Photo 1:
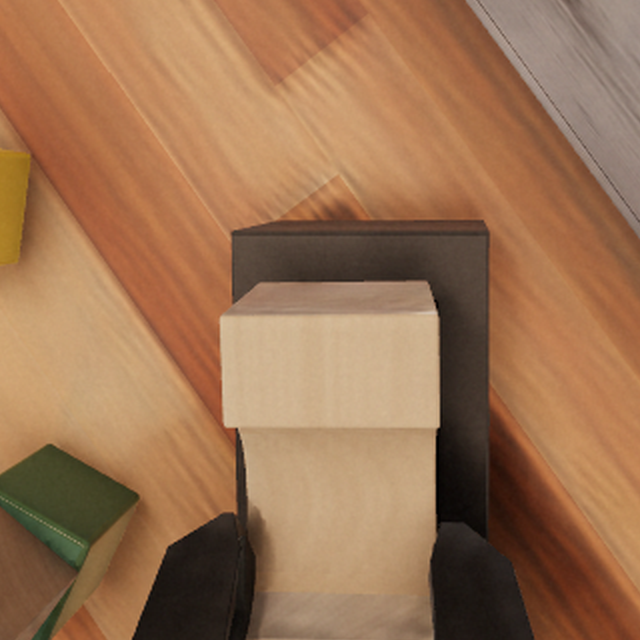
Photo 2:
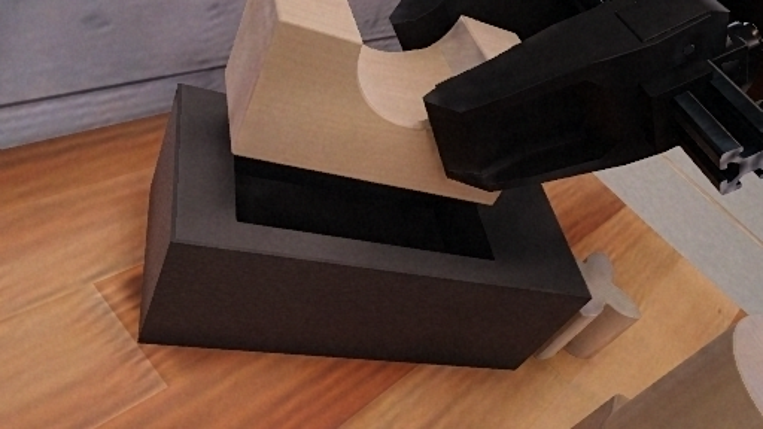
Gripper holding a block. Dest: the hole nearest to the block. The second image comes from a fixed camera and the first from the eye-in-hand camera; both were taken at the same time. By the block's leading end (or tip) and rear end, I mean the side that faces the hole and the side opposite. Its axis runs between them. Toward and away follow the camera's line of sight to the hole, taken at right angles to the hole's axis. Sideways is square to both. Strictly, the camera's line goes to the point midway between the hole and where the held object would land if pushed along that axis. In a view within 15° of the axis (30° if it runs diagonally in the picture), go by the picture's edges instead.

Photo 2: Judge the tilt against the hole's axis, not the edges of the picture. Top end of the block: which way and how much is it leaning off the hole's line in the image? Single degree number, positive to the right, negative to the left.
-2°
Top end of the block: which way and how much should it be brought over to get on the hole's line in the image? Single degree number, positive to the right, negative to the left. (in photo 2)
2°
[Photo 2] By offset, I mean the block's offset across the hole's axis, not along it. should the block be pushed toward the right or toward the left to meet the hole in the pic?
toward the right
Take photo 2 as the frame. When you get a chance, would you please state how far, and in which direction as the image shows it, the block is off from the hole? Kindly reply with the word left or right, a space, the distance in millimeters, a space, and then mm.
left 6.7 mm
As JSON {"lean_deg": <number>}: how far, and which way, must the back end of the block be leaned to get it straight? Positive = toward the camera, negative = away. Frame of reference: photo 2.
{"lean_deg": 5}
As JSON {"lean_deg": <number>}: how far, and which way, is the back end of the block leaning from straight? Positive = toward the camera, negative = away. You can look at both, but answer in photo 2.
{"lean_deg": -5}
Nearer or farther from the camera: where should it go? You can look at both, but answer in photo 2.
farther
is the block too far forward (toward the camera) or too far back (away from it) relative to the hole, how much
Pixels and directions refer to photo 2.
too far forward, 2.5 mm
